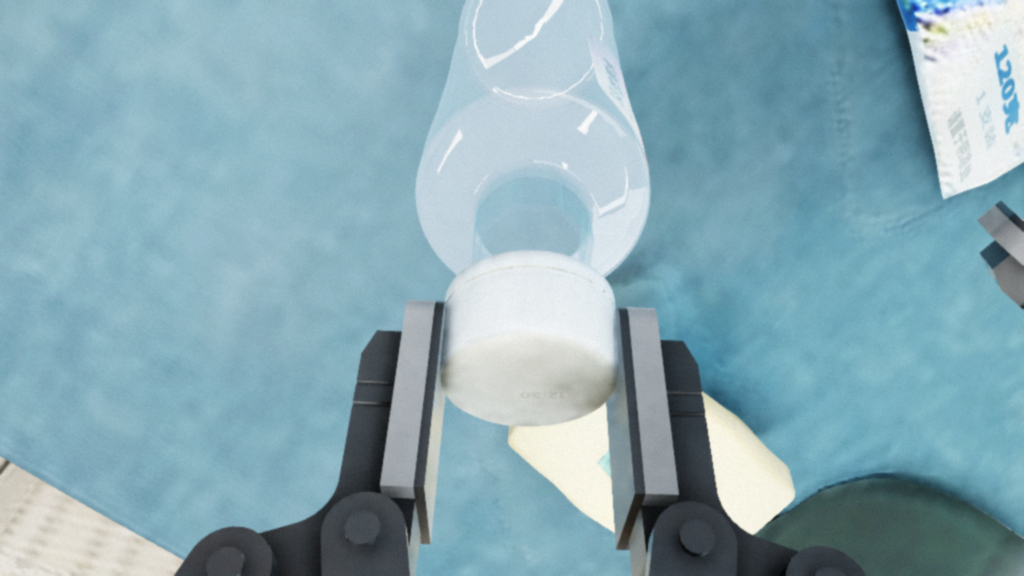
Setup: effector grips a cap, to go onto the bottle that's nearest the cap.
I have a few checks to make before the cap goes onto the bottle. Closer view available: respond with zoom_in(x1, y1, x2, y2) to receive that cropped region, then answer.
zoom_in(340, 150, 630, 440)
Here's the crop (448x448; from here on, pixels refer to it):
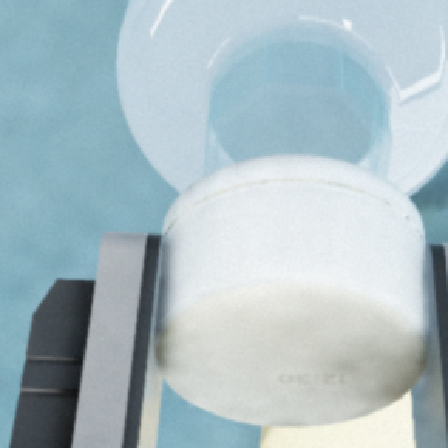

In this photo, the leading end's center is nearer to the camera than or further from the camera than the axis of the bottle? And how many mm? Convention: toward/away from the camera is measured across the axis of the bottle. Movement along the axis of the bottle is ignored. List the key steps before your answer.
Leading end at (293,238), bottle at (296,167)
Gap along the axis ≈ 18.8 mm
Pushed straight on, it lands at (293,163)
Its miss has a component of 4.6 px nearer to the camera
Scale that way ≈ 6.57 px/mm
Offset = 4.6 / 6.57 = 0.7 mm
Answer: 0.7 mm nearer

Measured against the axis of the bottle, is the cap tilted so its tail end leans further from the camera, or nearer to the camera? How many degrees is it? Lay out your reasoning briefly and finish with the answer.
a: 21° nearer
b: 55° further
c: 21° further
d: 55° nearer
If it were straight, the cap would be seen about 32° from end-on
It's seen about 53° from end-on
Its tail end leans 53 - 32 = 21° further from the camera, so its leading end points nearer to the camera
Answer: c
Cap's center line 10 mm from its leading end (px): (292,306)
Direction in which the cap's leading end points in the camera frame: [0.02, -0.79, 0.62]
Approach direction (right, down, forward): [0.02, -0.51, 0.86]
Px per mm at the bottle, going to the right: 7.5
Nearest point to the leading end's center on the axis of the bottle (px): (296,243)
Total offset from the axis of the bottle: 0.8 mm
